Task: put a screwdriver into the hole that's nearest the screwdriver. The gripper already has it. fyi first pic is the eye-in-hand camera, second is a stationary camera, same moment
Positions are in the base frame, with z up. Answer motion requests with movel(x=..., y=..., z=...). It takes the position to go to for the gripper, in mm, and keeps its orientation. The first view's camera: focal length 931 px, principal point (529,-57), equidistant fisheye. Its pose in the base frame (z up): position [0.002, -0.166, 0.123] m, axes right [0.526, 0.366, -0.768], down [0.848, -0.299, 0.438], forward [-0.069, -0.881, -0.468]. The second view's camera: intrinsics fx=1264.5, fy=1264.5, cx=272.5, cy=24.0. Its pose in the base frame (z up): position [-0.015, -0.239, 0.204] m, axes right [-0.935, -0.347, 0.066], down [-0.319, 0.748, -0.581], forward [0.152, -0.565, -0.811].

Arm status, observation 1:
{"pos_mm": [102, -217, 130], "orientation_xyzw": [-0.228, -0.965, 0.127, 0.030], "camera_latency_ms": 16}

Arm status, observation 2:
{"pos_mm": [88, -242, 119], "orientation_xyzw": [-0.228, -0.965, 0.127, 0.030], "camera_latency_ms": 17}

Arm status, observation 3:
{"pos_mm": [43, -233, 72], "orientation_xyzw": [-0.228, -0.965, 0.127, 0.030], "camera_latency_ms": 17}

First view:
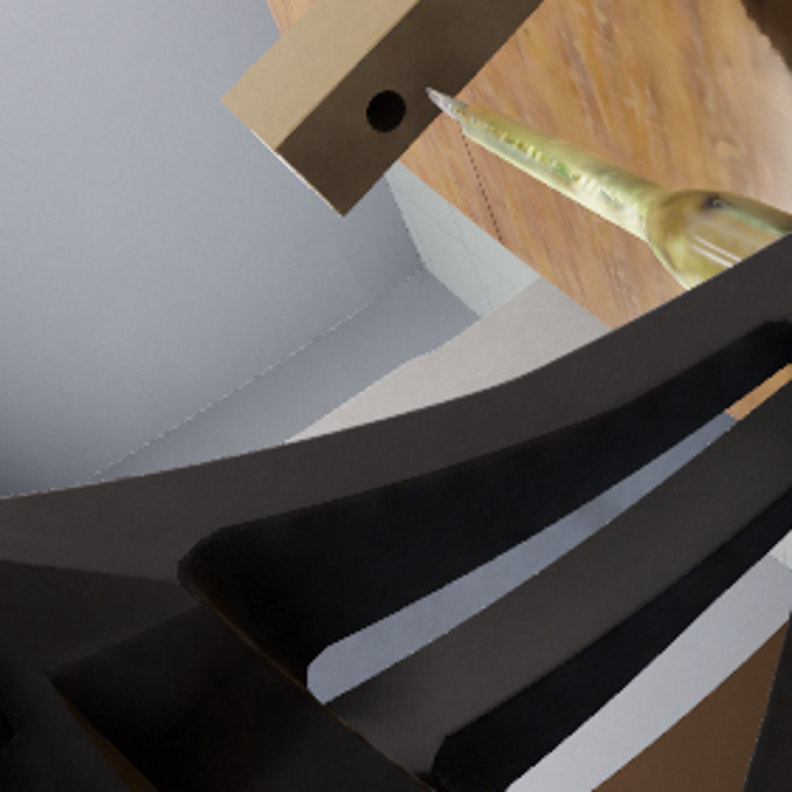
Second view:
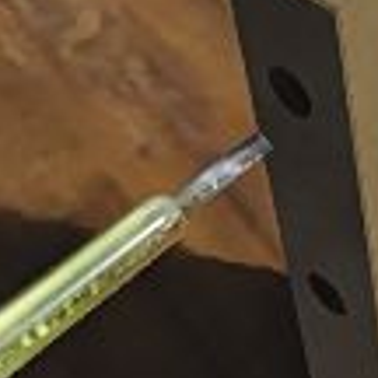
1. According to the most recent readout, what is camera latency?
17 ms

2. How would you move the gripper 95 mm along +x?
movel(x=138, y=-233, z=72)

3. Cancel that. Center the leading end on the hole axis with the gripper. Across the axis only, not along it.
movel(x=43, y=-233, z=79)
